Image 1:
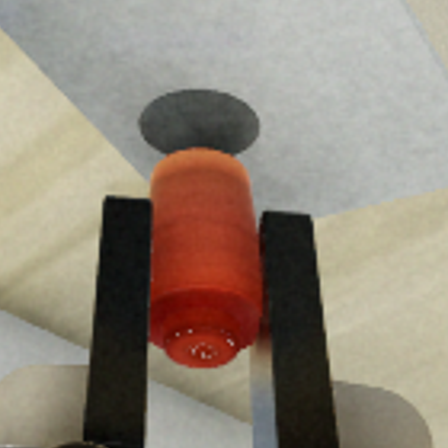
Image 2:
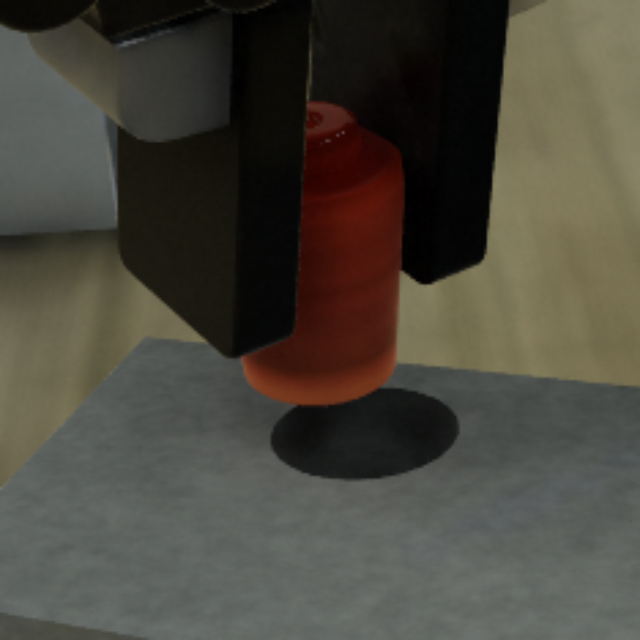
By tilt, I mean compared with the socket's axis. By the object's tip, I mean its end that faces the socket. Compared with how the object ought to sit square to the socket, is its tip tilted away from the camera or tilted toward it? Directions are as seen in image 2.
Away from the camera

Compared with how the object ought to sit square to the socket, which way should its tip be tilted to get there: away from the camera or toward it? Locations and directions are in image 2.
Toward it

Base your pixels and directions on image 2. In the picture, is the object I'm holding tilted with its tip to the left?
Yes

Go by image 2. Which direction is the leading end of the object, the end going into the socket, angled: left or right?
left

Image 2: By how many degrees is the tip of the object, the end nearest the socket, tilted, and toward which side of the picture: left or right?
2° to the left

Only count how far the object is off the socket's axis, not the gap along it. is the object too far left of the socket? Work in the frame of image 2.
yes

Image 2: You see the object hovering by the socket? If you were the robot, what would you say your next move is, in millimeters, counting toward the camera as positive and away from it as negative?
+4 mm

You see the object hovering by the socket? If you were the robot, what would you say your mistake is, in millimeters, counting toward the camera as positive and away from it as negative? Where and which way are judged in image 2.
-4 mm

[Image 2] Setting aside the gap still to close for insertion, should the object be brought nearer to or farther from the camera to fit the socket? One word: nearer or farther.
nearer
